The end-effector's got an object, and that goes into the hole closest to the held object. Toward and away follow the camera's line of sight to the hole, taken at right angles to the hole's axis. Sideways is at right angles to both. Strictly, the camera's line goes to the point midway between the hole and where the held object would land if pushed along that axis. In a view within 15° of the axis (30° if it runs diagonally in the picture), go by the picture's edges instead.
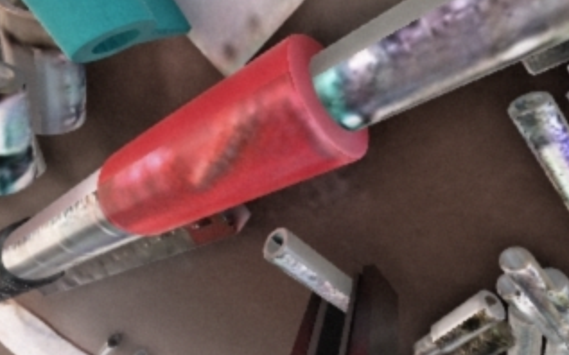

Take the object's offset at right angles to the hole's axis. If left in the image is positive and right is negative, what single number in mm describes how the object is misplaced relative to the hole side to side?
-2 mm
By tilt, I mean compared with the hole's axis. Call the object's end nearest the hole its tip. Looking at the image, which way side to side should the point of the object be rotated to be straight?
Right
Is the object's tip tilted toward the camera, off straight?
Yes.
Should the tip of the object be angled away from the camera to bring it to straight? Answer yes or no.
yes
